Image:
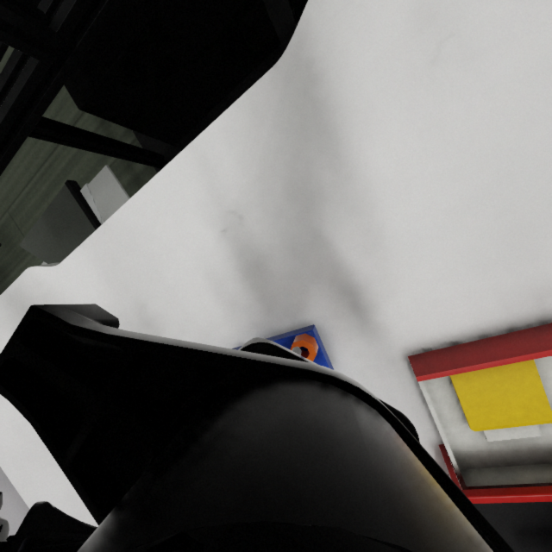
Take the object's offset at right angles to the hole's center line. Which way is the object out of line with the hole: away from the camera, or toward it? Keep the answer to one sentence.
It is out of line toward the camera.

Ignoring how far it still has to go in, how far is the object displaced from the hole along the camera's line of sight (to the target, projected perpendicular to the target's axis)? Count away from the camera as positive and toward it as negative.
-8.4 mm

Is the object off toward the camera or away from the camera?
toward the camera

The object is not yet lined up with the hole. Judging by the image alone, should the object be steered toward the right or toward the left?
Toward the right

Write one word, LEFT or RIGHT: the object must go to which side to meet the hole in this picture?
RIGHT
